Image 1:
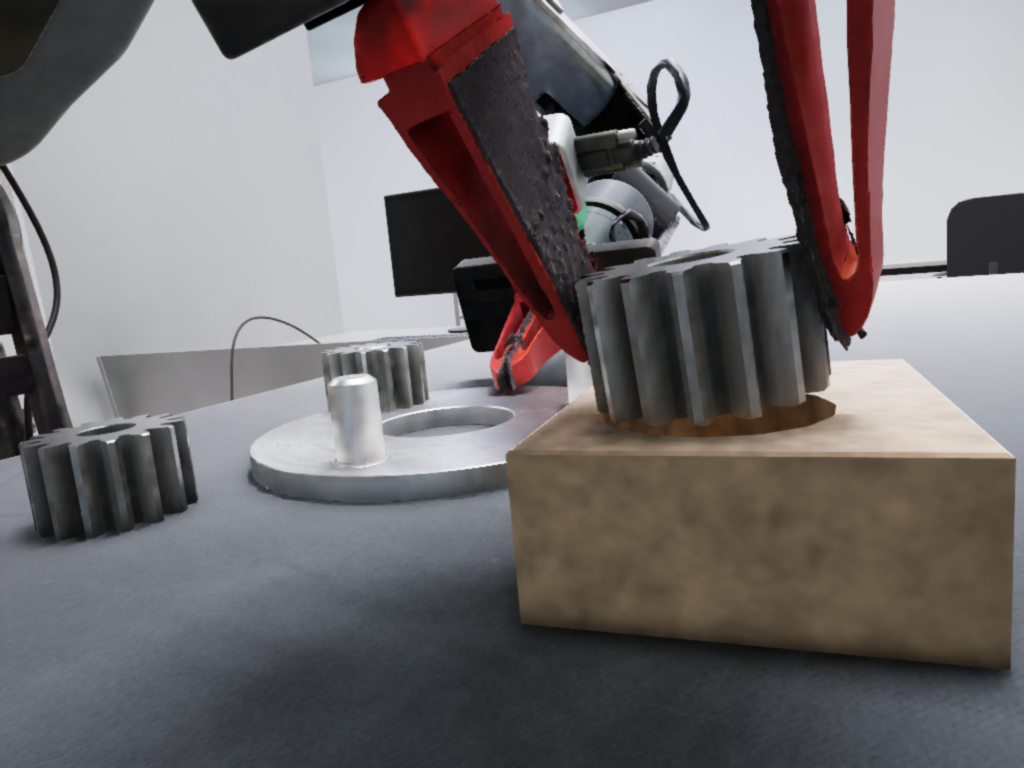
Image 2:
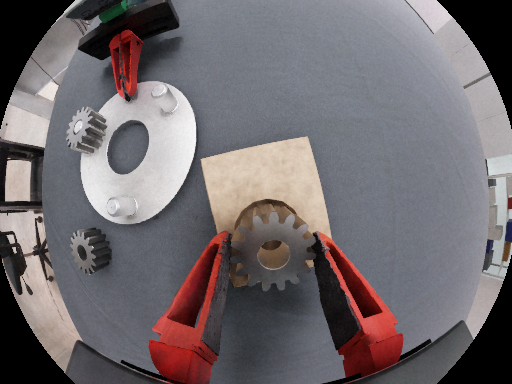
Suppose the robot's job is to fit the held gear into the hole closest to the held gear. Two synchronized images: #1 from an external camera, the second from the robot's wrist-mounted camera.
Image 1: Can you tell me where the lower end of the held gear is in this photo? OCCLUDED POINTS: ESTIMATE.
(709,391)

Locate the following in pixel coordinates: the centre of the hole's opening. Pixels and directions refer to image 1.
(712,408)

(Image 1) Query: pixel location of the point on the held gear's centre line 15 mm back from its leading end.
(698,313)

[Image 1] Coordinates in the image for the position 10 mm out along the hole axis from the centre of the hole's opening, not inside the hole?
(709,357)

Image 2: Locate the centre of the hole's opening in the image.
(268,233)

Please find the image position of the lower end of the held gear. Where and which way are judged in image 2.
(270,238)

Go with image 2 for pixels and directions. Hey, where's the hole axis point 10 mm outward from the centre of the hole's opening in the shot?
(271,237)

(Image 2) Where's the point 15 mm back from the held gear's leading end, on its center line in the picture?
(272,247)

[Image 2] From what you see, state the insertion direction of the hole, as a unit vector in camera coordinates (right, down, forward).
[-0.06, 0.04, 1.00]

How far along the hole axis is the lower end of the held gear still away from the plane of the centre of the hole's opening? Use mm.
4 mm

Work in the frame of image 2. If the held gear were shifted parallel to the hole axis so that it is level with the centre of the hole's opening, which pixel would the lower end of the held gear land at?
(269,237)

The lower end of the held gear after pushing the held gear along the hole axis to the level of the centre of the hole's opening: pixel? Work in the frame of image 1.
(710,411)

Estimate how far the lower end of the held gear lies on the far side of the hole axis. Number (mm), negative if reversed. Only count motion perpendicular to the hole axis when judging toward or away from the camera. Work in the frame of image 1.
-2

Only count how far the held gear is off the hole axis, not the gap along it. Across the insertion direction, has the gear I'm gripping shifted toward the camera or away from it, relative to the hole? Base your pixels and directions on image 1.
It has shifted toward the camera.

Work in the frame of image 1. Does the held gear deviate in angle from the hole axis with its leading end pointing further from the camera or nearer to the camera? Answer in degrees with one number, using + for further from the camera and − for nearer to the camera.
5

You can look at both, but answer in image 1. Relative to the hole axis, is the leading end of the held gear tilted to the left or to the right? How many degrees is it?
5° right

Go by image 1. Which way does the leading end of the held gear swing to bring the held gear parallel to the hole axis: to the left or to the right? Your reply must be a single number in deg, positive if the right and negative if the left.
-5
